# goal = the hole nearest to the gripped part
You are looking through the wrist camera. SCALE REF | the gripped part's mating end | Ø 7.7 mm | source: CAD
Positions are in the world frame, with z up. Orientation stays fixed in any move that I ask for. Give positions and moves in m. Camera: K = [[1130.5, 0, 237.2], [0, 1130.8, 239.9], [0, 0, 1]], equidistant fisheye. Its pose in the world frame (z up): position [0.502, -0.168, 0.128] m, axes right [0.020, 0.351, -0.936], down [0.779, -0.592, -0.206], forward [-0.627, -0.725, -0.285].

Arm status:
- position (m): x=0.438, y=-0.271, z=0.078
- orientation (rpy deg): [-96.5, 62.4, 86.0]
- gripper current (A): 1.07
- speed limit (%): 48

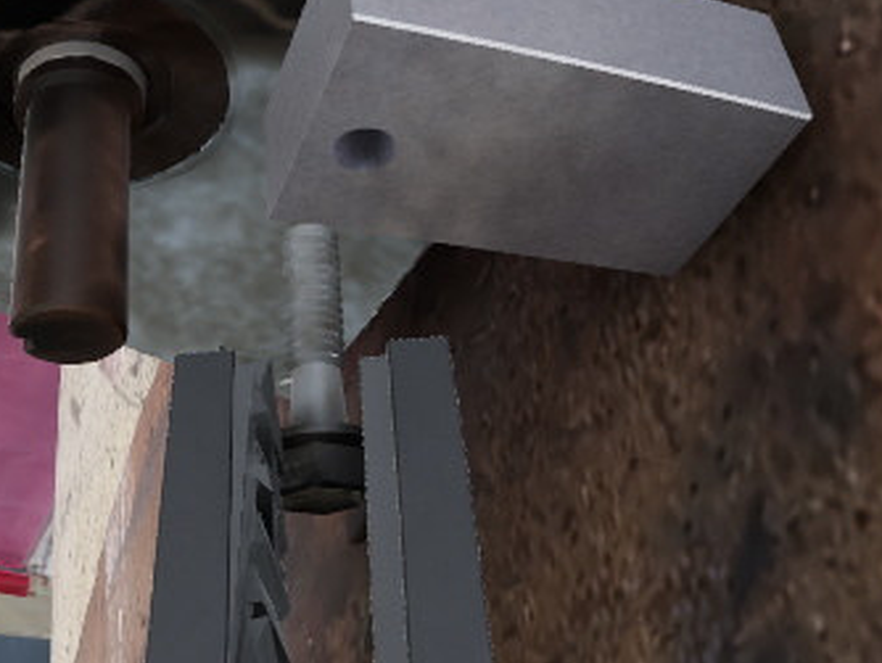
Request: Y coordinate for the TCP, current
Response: -0.271 m
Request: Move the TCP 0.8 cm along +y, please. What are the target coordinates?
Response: x=0.438, y=-0.263, z=0.078
